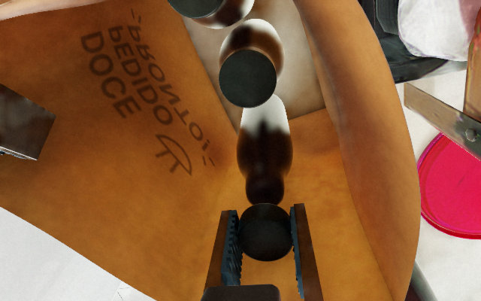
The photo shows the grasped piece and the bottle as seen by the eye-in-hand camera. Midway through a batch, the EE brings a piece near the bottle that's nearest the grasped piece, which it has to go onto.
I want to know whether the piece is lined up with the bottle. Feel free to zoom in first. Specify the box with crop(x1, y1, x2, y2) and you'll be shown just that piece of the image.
crop(230, 140, 340, 250)
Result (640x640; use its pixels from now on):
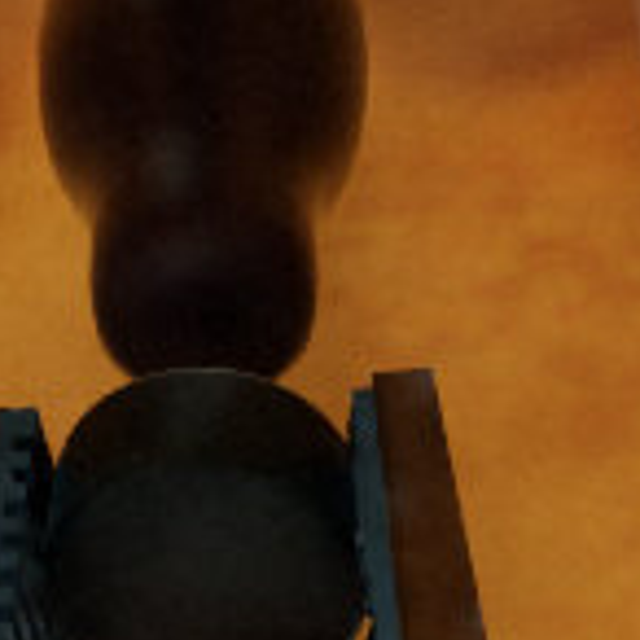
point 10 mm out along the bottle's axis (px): (205, 387)
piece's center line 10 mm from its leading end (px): (205, 557)
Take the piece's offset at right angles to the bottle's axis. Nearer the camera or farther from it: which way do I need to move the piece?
Nearer the camera.
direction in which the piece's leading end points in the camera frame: [0.10, -0.44, 0.89]
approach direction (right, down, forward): [0.07, -0.45, 0.89]
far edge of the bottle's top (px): (205, 407)
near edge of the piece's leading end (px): (205, 364)
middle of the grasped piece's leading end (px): (206, 489)
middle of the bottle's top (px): (204, 332)
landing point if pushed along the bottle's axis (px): (205, 364)
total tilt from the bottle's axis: 2°
